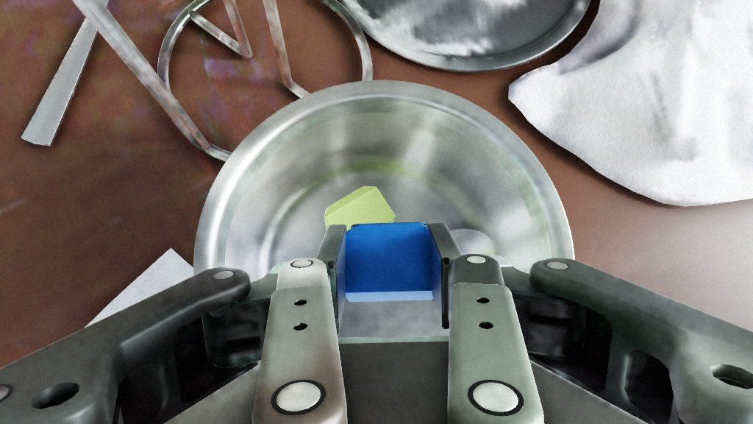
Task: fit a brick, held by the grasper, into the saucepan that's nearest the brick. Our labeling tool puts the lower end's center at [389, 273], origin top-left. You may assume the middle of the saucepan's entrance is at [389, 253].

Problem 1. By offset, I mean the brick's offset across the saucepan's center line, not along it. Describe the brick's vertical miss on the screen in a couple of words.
Too far down

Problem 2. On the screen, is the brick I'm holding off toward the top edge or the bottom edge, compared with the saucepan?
bottom

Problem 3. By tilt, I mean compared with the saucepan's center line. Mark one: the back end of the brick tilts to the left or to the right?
left

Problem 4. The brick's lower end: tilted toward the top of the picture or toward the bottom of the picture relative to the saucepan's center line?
down
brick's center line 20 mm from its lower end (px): [389, 265]
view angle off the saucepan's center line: 11 degrees
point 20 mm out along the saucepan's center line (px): [395, 245]
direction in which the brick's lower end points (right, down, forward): [0.03, 0.28, 0.96]
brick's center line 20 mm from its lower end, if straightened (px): [395, 267]
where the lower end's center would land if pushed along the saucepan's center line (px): [388, 274]
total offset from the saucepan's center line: 8.5 mm
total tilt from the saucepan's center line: 6 degrees
